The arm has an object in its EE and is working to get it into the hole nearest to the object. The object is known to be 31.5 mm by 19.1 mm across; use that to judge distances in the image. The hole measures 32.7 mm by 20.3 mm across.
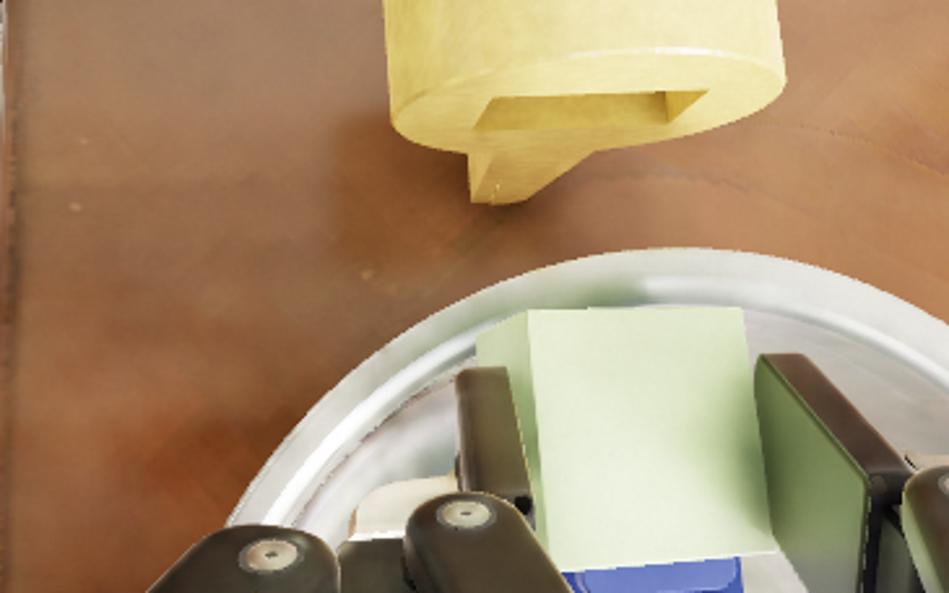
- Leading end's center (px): [605, 320]
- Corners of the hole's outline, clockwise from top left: [492, 97], [711, 89], [668, 123], [470, 131]
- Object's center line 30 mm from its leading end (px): [631, 549]
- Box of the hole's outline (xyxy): [470, 89, 711, 131]
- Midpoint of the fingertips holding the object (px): [629, 422]
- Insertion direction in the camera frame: [-0.07, -0.97, 0.21]
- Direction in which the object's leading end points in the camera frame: [-0.07, -0.96, 0.29]
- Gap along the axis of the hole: 32.8 mm
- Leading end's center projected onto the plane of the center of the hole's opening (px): [582, 90]
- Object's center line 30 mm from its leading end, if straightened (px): [629, 548]
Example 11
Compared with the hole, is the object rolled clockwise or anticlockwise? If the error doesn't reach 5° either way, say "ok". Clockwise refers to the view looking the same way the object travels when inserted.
Clockwise
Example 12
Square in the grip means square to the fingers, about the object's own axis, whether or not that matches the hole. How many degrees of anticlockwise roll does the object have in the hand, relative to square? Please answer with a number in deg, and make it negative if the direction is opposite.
-16
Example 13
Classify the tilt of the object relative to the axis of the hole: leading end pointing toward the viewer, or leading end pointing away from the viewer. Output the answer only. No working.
Away
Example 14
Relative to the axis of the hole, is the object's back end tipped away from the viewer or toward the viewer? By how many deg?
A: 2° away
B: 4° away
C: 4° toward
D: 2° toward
C
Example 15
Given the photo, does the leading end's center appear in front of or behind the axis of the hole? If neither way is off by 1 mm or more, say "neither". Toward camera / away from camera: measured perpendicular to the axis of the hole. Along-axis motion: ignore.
In front
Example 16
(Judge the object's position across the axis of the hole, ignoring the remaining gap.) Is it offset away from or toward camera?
Toward
